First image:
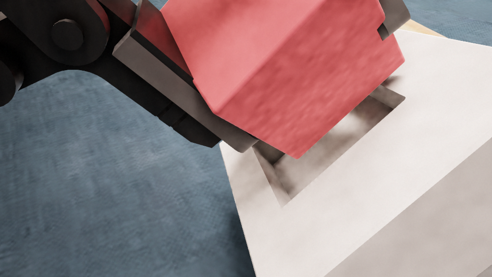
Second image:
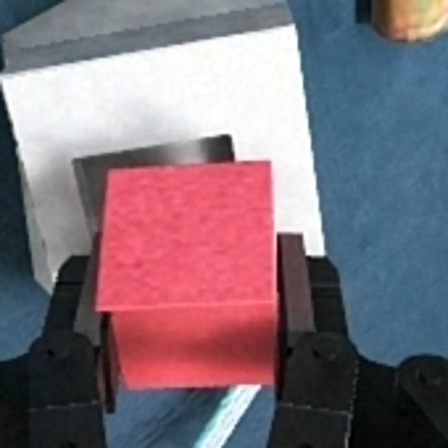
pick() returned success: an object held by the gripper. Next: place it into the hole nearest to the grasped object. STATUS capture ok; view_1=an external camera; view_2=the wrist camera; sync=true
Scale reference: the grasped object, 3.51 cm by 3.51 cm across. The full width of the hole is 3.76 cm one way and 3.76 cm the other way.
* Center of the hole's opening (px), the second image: (165, 220)
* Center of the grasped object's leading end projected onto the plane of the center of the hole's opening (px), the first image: (331, 98)
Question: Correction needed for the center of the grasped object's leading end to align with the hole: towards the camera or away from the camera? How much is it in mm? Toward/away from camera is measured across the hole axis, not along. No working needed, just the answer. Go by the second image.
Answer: 7.3 mm away
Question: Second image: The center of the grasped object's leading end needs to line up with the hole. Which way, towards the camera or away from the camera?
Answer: Away
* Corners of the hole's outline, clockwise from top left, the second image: (71, 159), (231, 133), (255, 278), (105, 300)
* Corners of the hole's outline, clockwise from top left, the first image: (251, 145), (338, 64), (407, 97), (281, 208)
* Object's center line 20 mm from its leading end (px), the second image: (196, 287)
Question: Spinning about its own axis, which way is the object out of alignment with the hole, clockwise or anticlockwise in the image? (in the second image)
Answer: It's out clockwise.
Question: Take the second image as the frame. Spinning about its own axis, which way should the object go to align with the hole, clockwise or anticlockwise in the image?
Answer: It should go anticlockwise.
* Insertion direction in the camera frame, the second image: [0.03, -0.43, 0.90]
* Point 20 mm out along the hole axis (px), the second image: (160, 256)
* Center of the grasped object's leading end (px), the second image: (198, 212)
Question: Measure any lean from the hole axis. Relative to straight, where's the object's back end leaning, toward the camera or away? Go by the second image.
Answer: It's leaning away from the camera.
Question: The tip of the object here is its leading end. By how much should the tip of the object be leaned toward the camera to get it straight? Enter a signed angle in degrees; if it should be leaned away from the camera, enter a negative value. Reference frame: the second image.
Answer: -31°
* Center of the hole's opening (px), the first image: (313, 126)
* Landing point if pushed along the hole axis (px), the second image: (199, 194)
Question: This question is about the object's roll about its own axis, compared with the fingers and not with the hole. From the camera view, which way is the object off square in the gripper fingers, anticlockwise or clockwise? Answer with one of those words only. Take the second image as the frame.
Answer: anticlockwise
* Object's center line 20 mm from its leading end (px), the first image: (273, 34)
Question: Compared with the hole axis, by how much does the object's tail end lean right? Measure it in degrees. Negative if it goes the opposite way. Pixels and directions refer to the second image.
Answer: +3
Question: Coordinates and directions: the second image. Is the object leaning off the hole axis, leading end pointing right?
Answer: No
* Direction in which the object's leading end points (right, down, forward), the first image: [0.55, 0.29, 0.79]
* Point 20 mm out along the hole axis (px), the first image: (266, 75)
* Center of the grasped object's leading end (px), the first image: (309, 72)
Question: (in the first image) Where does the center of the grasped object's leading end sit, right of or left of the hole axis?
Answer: Right
